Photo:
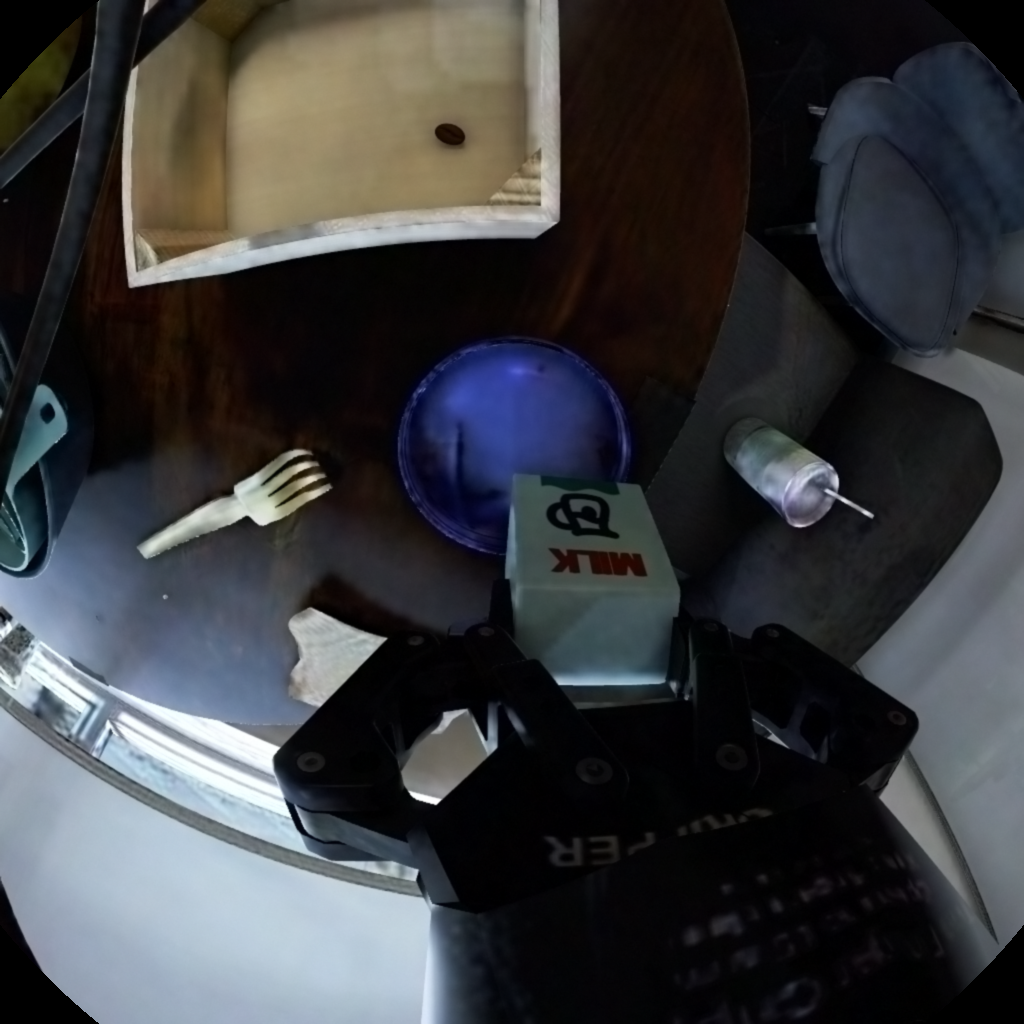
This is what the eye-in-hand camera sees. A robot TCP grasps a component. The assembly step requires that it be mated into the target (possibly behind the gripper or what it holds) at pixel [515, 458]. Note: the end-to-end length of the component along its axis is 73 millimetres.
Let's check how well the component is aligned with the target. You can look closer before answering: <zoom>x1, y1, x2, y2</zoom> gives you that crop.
<zoom>270, 120, 840, 690</zoom>
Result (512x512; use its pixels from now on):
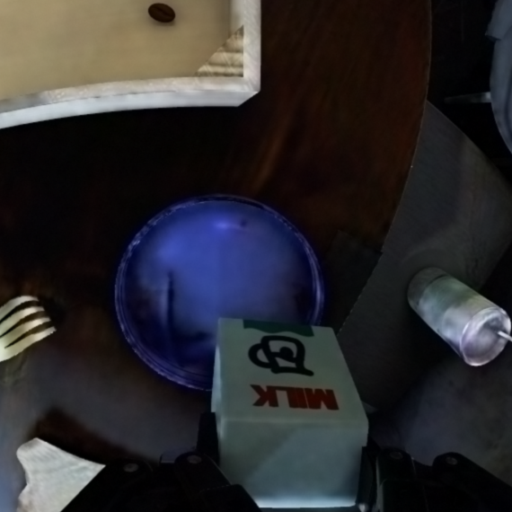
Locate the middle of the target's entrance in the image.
[220, 304]
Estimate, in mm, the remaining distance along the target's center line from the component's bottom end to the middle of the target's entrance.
7.3 mm
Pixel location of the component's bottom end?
[268, 365]
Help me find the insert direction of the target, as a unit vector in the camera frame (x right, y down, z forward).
[-0.03, -0.51, 0.86]
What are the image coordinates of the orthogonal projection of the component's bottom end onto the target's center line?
[221, 310]
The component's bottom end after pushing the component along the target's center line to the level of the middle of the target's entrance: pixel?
[266, 356]
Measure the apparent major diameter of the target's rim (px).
203 px
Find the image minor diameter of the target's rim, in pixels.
186 px
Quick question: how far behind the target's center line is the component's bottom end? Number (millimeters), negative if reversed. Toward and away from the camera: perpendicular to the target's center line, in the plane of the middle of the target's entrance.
31.6
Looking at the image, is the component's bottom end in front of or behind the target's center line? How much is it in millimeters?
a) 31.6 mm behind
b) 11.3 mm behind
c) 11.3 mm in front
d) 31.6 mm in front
a
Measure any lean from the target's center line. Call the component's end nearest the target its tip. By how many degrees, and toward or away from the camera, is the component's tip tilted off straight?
9 degrees, toward the camera.
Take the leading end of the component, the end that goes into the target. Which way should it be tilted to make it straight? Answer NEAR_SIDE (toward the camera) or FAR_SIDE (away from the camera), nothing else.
FAR_SIDE
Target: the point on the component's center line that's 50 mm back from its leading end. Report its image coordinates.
[280, 452]
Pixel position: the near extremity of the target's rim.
[197, 202]
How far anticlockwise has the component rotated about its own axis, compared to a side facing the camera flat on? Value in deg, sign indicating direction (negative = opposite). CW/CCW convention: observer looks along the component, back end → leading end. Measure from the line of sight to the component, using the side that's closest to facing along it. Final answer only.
-16
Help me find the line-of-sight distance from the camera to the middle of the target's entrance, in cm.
18.1 cm
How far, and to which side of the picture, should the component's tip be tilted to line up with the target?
4° to the left
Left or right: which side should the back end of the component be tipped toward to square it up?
Right
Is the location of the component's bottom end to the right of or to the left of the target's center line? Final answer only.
Right
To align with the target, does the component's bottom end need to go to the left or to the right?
Left
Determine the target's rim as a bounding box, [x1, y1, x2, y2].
[118, 201, 321, 388]
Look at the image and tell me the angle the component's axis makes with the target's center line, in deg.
9 degrees
